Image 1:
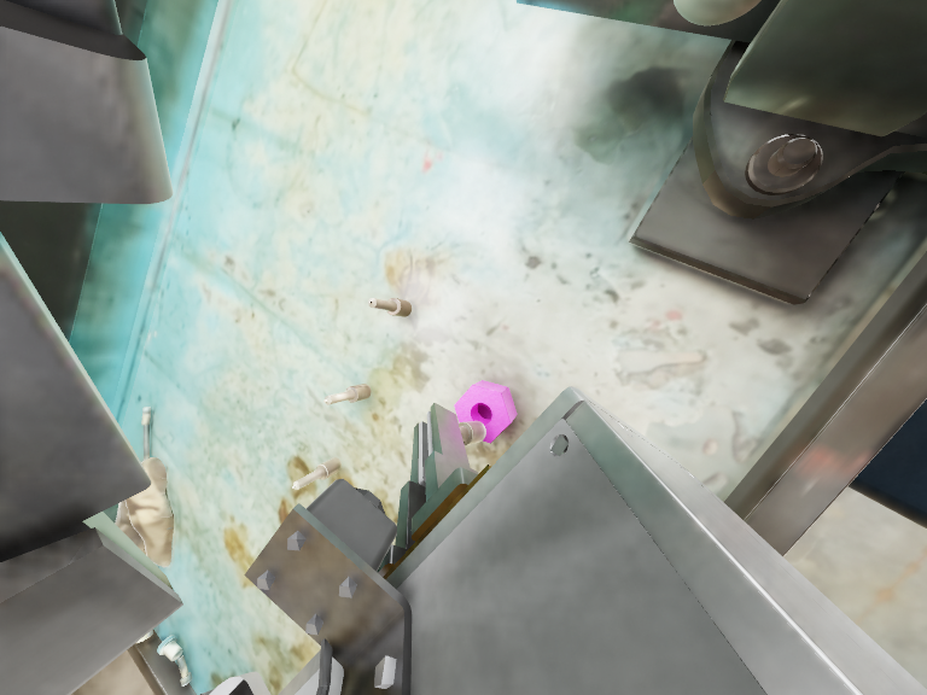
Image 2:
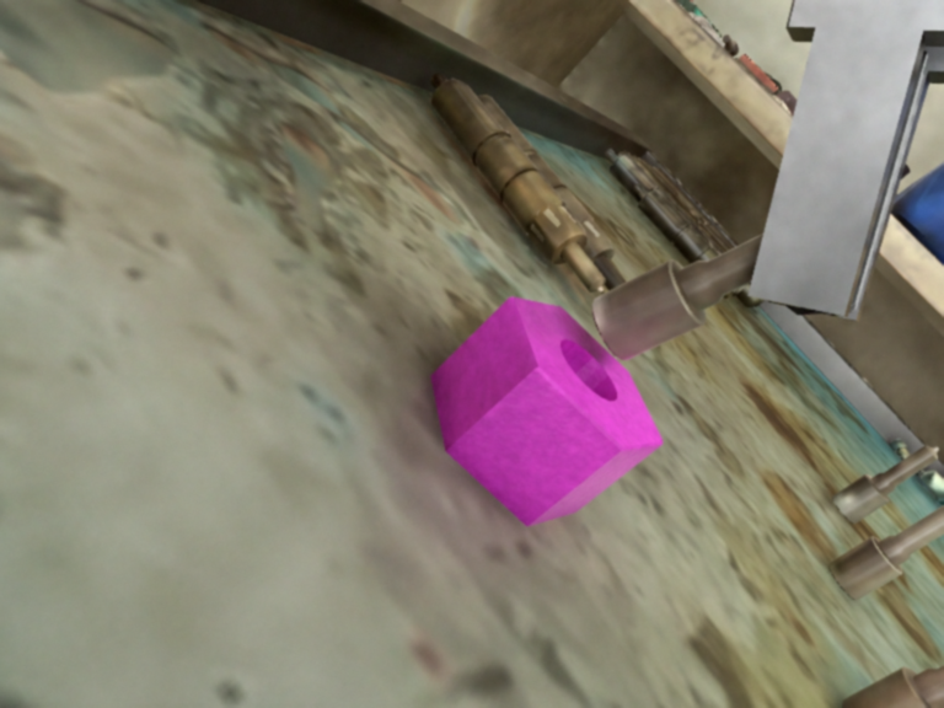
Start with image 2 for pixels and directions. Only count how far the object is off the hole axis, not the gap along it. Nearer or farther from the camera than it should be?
farther
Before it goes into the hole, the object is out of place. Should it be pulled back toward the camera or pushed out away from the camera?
Pulled back
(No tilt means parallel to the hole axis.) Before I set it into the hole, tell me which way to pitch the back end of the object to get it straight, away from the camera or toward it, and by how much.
Away from the camera by 5.0°
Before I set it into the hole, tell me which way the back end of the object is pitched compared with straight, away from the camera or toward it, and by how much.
Toward the camera by 5.0°
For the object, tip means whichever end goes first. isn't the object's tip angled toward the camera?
no
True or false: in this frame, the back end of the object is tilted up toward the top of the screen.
False
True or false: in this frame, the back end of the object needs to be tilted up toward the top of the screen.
True
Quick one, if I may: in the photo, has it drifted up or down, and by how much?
Up, 3.1 mm
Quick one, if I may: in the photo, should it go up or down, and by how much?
Down, 3.1 mm
